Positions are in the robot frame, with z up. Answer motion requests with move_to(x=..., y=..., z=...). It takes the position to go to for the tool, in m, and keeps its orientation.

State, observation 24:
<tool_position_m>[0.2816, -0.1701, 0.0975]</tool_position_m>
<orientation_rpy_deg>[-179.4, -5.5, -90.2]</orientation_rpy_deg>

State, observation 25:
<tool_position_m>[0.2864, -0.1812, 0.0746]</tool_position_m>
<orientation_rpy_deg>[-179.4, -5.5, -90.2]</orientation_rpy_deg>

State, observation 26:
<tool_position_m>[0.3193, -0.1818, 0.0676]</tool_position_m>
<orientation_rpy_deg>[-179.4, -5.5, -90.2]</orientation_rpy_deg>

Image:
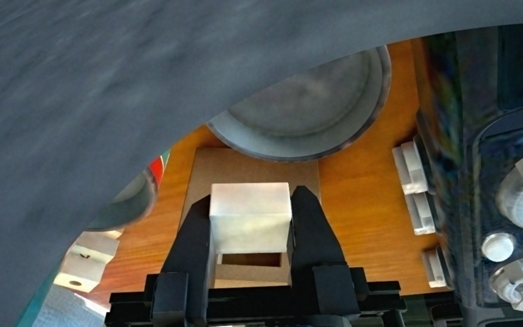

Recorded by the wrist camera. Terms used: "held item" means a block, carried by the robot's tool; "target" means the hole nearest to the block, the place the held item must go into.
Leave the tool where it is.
move_to(x=0.3193, y=-0.1818, z=0.0676)

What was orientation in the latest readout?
[-179.4, -5.5, -90.2]
